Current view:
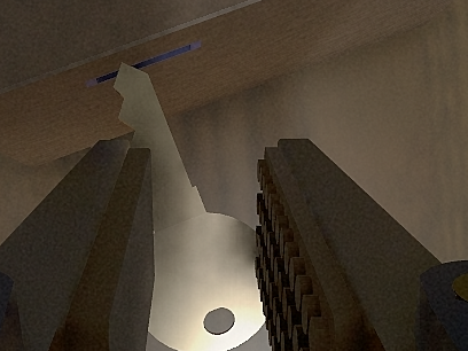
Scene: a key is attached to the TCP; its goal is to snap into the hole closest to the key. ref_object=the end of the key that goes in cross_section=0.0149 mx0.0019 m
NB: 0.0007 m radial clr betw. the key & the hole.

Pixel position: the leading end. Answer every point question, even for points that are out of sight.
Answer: (123, 63)
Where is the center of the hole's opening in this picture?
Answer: (143, 64)
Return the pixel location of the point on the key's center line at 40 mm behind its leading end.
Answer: (215, 314)
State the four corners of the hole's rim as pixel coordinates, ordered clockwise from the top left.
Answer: (95, 78), (190, 44), (190, 50), (97, 83)
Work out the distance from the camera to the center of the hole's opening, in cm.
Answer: 12.0 cm
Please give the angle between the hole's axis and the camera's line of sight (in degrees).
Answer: 76 degrees
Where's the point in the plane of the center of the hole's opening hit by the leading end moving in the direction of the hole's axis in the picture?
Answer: (120, 55)
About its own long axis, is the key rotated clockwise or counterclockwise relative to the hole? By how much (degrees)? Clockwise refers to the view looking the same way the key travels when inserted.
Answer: counterclockwise, 1 degree
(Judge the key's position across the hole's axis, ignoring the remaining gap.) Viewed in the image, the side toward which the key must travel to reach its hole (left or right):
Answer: Right
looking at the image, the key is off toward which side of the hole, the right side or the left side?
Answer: the left side
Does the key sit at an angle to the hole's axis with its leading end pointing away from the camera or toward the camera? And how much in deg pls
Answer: 0 degrees
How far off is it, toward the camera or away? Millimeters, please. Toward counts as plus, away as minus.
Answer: +9.7 mm
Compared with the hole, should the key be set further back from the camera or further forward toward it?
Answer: Further back
